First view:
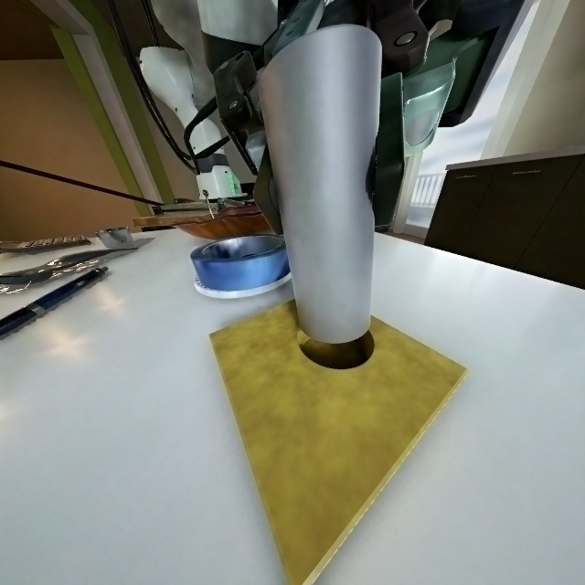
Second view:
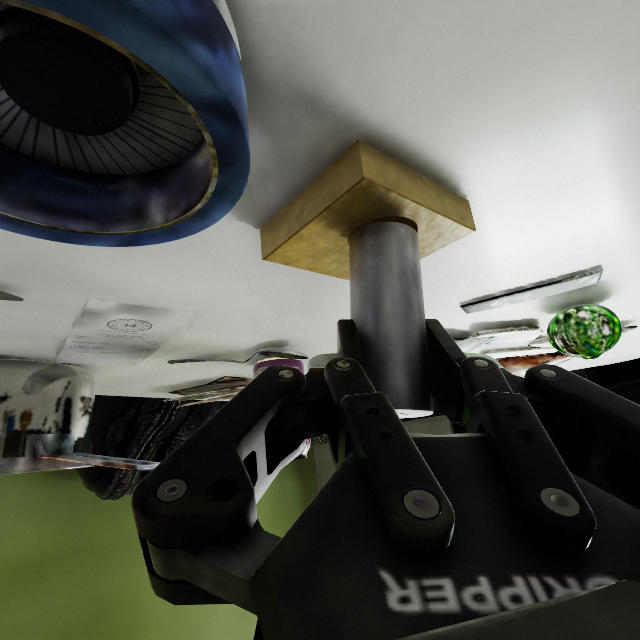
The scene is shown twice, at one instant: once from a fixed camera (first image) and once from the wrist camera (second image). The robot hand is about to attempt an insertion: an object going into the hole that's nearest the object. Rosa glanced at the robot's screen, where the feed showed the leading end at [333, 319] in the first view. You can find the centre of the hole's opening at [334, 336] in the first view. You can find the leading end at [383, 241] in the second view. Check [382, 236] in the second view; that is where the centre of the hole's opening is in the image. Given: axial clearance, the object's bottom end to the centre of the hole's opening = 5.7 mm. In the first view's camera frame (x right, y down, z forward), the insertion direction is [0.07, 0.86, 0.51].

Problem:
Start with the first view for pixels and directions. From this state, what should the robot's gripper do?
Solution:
Swing the object's back end 6° right and 3° toward the camera, pivoting on its leading end. Shift the object 0.9 mm right and 5.2 mm toward the camera. Then slide it straight in.
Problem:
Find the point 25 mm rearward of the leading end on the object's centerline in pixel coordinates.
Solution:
[329, 268]
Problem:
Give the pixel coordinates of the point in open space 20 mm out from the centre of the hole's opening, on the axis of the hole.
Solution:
[336, 299]
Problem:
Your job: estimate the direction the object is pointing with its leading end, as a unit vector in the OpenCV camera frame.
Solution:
[0.16, 0.88, 0.44]
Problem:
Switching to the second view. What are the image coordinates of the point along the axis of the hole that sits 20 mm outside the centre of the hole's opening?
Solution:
[388, 274]
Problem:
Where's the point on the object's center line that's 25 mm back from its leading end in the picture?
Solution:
[385, 290]
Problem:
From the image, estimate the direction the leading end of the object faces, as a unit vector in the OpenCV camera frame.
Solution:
[0.01, -0.94, 0.34]
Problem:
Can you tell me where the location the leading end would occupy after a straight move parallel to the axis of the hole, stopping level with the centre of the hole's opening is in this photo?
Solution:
[381, 230]
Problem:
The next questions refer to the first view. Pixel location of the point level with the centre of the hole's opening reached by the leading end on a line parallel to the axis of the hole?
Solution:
[332, 328]
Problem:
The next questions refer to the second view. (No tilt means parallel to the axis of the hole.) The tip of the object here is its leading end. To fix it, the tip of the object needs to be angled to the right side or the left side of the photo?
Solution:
It needs to be angled to the left side.
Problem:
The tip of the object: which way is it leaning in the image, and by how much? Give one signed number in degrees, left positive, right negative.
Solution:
-6°
